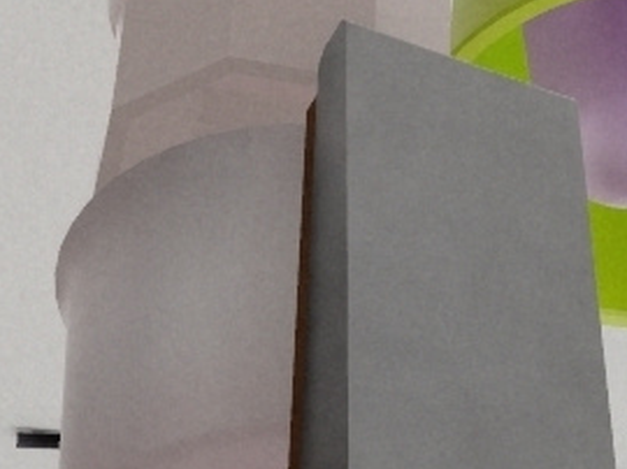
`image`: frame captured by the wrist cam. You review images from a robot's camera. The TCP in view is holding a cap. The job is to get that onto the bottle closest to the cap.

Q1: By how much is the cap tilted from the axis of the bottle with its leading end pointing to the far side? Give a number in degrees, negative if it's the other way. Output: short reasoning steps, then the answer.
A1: If it were straight, the cap would be seen about 49° from end-on
It's seen about 50° from end-on
Its rear end leans 50 - 49 = 1° to the far side, so its leading end points to the near side
=> -1
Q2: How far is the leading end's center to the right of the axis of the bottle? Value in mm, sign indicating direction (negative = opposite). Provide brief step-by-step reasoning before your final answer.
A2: Leading end at (296, 290), bottle at (266, 186)
Gap along the axis ≈ 9.0 mm
Pushed straight on, it lands at (303, 190)
Its miss has a component of 37.3 px right
Scale that way ≈ 14.81 px/mm
Offset = 37.3 / 14.81 = 2.5 mm
=> 2.5
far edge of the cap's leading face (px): (284, 433)
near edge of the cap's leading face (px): (310, 123)
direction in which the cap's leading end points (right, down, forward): [0.02, -0.76, 0.64]
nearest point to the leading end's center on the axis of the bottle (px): (258, 287)
